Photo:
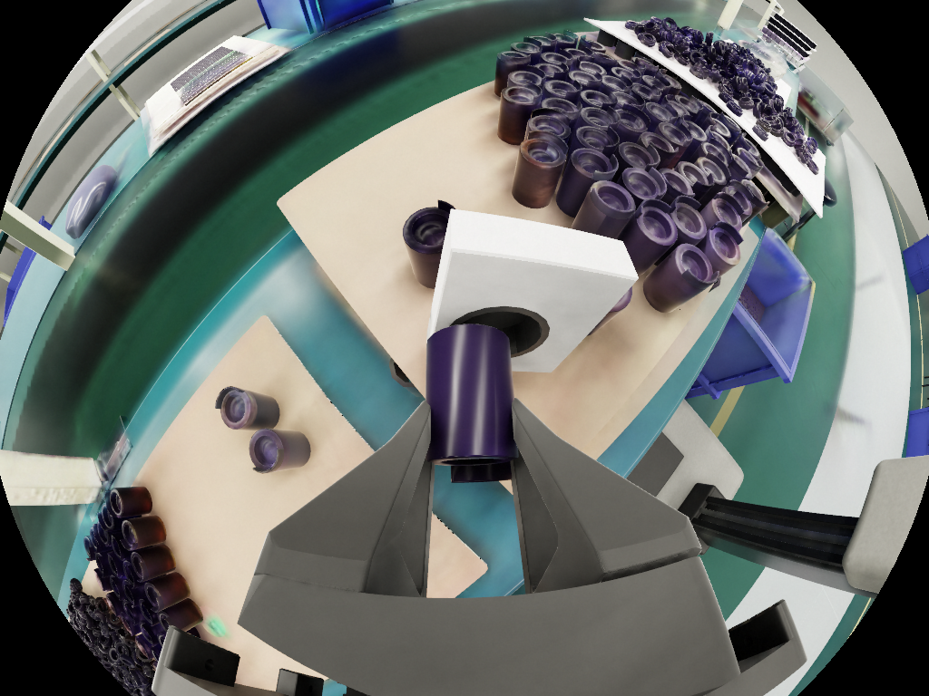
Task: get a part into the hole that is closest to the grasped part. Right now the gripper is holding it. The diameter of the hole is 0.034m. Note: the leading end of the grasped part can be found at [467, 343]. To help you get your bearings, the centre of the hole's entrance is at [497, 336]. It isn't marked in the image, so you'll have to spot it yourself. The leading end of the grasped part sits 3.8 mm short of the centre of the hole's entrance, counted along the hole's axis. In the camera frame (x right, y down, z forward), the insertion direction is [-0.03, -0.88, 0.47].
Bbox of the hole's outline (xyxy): [452, 311, 541, 357]
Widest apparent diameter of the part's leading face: 83 px
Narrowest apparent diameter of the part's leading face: 36 px
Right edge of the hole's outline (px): [541, 334]
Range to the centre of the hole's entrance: 12.7 cm
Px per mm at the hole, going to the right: 2.6
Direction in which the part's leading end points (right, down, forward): [-0.03, -0.91, 0.42]
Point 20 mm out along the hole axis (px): [501, 385]
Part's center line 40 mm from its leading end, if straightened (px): [472, 451]
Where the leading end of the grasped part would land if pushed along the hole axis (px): [467, 334]

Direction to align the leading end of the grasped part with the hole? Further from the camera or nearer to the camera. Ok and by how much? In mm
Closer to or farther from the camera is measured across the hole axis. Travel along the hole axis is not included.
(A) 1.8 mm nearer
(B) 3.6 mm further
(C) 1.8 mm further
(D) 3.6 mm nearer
B

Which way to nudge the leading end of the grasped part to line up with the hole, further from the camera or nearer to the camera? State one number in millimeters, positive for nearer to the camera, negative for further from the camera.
-3.6

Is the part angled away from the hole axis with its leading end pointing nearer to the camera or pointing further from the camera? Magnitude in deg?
Nearer, 3°

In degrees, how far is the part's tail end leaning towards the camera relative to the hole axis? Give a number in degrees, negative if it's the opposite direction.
-3

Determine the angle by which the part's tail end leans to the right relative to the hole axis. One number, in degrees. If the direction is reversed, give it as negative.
0
